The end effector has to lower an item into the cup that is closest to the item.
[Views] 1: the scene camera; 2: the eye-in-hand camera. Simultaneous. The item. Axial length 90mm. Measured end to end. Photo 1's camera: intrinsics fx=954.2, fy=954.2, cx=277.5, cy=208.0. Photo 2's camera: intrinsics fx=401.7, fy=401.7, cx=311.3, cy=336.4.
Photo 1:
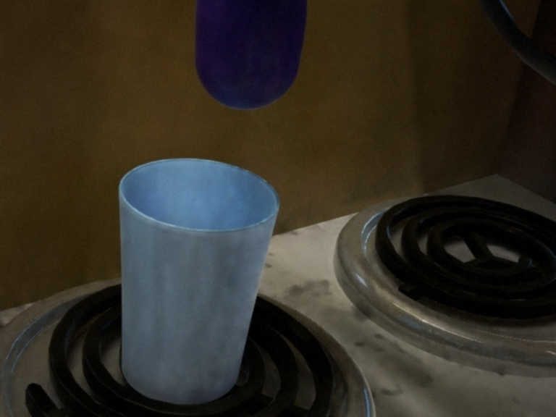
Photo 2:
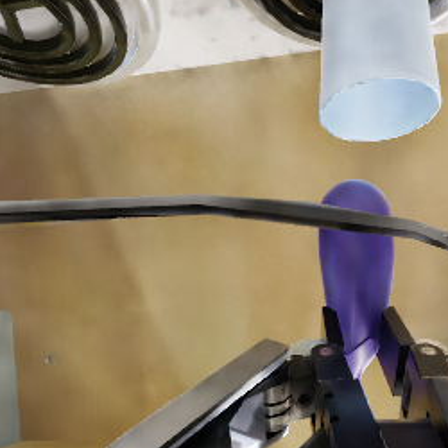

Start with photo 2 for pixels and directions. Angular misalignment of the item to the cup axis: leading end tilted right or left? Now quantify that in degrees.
1° right
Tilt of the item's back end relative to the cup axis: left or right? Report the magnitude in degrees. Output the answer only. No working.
1° left
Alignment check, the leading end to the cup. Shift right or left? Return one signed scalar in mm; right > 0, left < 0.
12.0
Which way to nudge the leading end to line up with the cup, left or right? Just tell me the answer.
Right
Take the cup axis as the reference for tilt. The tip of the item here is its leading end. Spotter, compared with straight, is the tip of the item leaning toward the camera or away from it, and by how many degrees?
Toward the camera, 6°
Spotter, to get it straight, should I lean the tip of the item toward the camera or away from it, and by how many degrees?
Away from the camera, 6°
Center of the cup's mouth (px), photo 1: [200, 192]
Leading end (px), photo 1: [243, 108]
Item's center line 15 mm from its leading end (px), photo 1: [246, 58]
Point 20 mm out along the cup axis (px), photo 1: [207, 131]
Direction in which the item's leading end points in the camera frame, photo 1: [-0.07, 0.92, 0.37]
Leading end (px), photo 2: [352, 180]
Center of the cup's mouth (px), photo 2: [378, 114]
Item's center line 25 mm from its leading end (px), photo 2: [354, 242]
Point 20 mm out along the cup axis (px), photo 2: [381, 163]
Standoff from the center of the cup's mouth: 25.8 mm
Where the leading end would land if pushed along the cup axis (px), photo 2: [349, 116]
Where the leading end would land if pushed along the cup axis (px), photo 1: [233, 186]
